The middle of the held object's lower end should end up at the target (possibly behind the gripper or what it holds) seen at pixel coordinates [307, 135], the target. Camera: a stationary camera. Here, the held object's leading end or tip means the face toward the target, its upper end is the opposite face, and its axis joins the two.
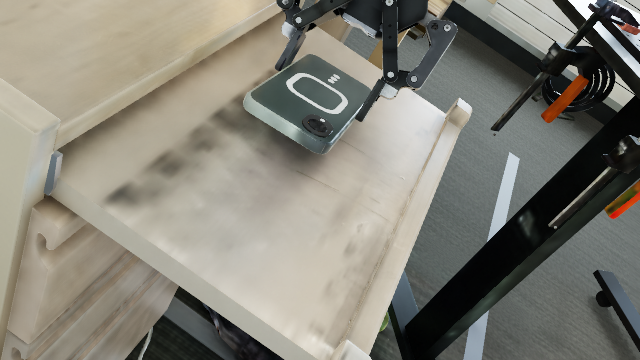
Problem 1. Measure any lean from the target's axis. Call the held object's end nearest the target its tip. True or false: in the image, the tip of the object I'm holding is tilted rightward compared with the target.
True
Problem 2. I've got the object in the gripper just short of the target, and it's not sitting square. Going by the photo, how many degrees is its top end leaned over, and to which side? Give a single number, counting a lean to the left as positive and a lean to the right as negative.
2.6°
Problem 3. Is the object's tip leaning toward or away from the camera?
It's leaning toward the camera.
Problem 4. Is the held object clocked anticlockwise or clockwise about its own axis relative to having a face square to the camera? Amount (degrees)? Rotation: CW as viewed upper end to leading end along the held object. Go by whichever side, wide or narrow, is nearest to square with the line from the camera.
9.1° clockwise
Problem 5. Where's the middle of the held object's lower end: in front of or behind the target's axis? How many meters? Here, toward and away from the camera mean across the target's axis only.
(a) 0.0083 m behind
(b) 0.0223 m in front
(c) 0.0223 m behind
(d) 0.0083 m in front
c
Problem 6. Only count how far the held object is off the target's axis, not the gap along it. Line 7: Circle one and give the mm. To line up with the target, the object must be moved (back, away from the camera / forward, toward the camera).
Forward, toward the camera, 22.3 mm
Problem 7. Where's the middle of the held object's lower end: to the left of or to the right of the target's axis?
Left
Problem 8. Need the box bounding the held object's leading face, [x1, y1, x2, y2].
[237, 60, 371, 159]
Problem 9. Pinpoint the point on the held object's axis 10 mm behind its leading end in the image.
(317, 93)
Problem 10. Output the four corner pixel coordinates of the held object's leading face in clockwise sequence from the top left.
(237, 106), (305, 60), (371, 100), (322, 159)
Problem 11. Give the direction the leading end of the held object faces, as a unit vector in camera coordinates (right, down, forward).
[-0.42, 0.74, 0.52]
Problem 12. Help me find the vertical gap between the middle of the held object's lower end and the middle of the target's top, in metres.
0.0151
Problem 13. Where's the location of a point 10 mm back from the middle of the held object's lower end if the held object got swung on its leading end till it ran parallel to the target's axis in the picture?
(318, 94)
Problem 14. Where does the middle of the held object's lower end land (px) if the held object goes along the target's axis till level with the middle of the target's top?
(305, 116)
